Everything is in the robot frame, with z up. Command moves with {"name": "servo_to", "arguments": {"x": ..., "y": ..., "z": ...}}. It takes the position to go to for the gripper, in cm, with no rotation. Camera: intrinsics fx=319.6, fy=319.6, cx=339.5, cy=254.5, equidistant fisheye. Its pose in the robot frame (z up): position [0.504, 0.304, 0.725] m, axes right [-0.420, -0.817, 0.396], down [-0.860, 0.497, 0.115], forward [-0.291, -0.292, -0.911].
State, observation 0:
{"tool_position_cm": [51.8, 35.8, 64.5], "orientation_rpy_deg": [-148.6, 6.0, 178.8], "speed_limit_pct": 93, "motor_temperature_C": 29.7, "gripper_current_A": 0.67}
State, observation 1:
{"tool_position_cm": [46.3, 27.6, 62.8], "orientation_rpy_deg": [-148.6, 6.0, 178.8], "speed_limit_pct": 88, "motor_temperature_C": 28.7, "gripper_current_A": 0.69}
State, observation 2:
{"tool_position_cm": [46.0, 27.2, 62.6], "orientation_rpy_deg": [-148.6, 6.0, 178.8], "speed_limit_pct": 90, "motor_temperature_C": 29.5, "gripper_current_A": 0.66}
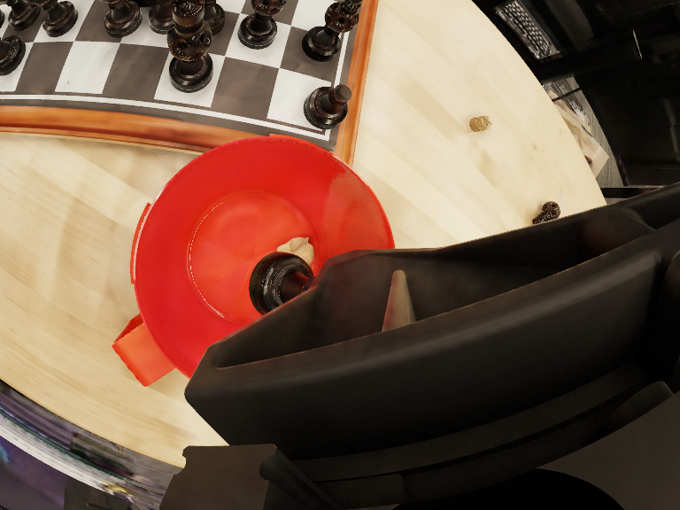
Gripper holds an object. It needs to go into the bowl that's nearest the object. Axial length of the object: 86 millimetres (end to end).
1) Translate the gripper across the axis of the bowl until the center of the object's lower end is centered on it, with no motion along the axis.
{"name": "servo_to", "arguments": {"x": 46.1, "y": 27.1, "z": 62.6}}
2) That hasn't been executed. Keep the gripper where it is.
{"name": "servo_to", "arguments": {"x": 46.0, "y": 27.2, "z": 62.6}}
